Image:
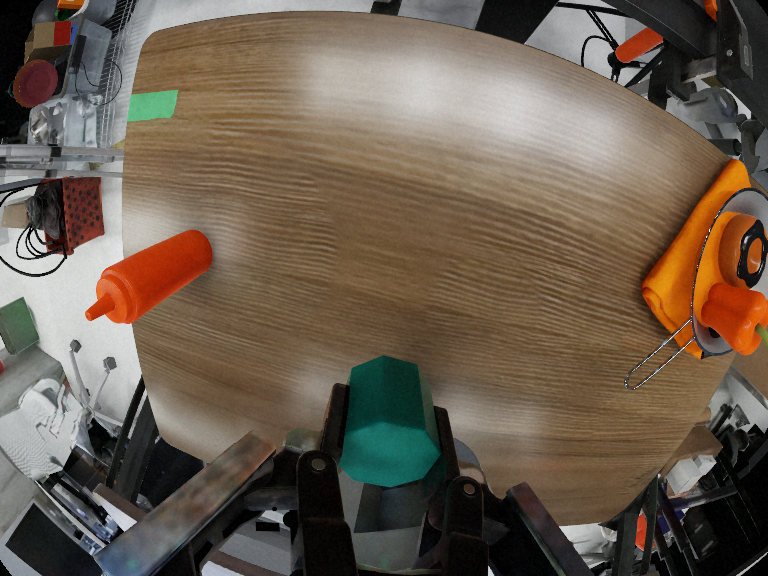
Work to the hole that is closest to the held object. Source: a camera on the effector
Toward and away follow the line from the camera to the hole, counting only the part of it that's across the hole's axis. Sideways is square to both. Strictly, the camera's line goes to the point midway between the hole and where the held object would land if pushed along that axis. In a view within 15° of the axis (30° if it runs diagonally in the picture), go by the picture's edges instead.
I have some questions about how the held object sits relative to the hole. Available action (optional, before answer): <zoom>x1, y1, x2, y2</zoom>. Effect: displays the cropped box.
<zoom>320, 330, 560, 570</zoom>
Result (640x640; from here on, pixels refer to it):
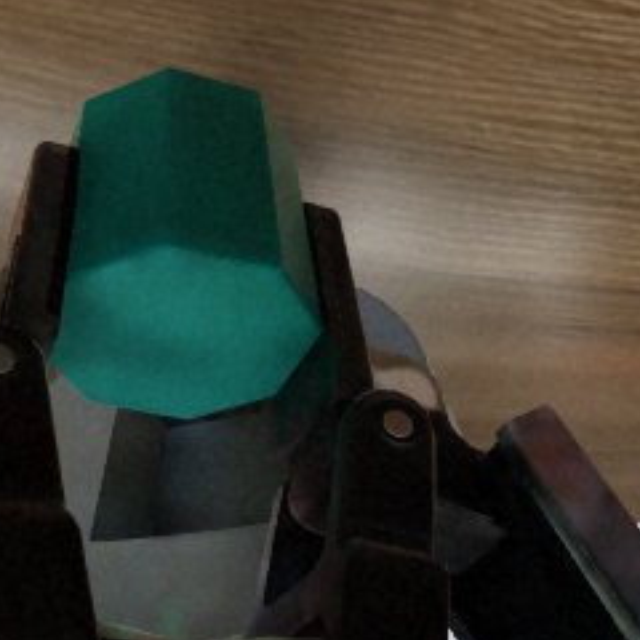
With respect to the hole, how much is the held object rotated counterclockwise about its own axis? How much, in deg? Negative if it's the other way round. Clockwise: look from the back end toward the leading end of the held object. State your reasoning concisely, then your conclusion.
Across its leading end, its midline runs from [177, 326] to [279, 294]
Matched to the hole, that would run from [178, 323] to [279, 297]
So it's rolled about 5° counterclockwise
Answer: +5
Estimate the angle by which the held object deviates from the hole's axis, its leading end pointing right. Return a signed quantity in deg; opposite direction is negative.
+3
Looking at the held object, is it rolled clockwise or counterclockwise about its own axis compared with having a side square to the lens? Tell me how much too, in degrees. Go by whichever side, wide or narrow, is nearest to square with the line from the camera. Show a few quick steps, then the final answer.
Across its leading end, its midline runs from [177, 326] to [279, 294]
Square to the camera, that would run from [182, 342] to [272, 279]
So it's rolled about 24° clockwise
Answer: clockwise, 24°
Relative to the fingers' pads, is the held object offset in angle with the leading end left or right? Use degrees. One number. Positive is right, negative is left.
+45
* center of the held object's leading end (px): [227, 311]
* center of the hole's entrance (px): [200, 439]
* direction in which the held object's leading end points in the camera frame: [0.45, 0.83, 0.33]
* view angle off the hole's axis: 42°
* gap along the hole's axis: 30.9 mm
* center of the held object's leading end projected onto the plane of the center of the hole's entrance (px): [292, 410]
